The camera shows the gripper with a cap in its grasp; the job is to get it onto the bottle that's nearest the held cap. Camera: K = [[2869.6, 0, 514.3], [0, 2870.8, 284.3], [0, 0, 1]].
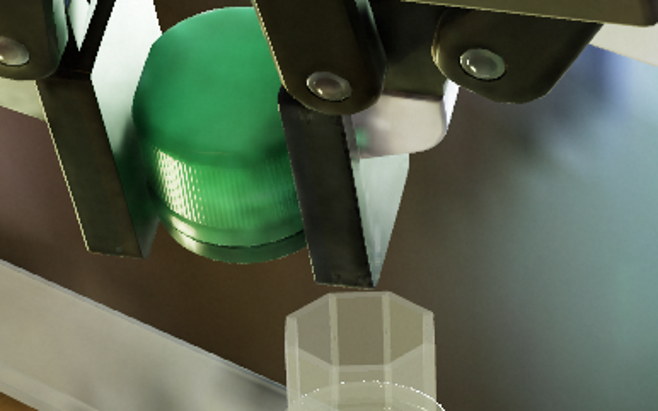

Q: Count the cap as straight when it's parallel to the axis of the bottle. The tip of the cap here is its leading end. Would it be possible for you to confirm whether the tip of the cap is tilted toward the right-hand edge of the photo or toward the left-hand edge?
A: It is tilted toward the right-hand edge.
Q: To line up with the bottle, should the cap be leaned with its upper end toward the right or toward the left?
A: Its upper end should be leaned toward the right.
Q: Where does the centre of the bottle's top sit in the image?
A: [359, 330]
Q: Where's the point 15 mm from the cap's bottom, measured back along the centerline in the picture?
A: [237, 109]
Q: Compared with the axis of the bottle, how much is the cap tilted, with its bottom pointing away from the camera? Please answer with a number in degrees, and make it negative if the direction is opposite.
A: 22
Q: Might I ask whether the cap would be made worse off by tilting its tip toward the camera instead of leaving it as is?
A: No
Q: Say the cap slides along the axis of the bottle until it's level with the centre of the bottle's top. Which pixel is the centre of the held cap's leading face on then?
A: [260, 335]
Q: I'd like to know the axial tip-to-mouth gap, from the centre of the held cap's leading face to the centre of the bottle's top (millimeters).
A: 22.7
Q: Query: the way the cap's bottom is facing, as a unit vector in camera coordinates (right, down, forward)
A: [0.05, 0.60, 0.80]
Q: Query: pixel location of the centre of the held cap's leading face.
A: [252, 185]
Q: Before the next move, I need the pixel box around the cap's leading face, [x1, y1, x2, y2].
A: [154, 109, 351, 264]
